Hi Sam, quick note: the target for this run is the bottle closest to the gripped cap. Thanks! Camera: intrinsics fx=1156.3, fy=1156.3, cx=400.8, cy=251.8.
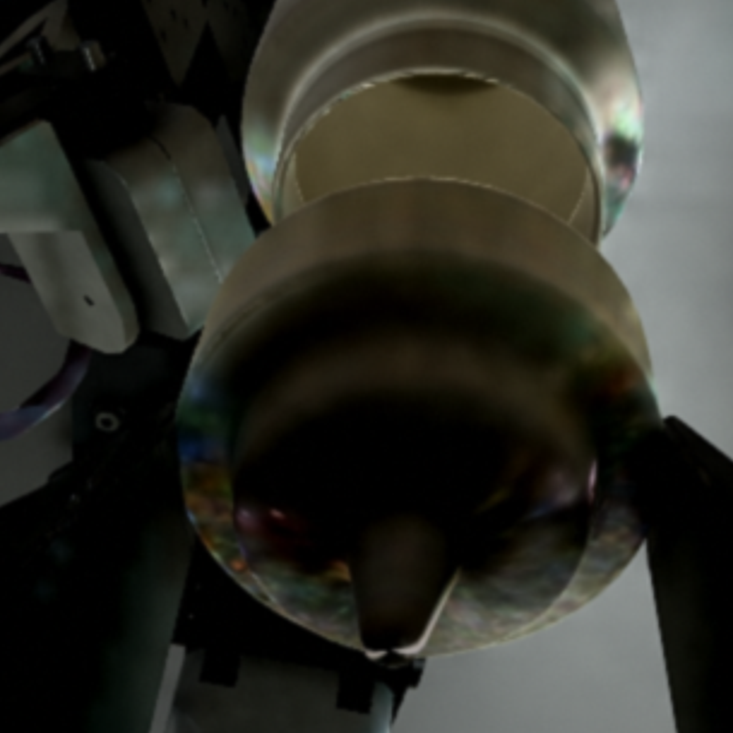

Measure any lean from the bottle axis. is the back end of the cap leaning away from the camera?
no
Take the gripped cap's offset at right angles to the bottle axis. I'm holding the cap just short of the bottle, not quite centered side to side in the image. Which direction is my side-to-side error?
Leftward.
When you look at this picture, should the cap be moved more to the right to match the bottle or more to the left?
right
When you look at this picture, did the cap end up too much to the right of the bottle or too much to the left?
left
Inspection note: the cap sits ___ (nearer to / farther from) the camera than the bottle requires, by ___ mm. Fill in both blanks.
Farther from, 3.4 mm
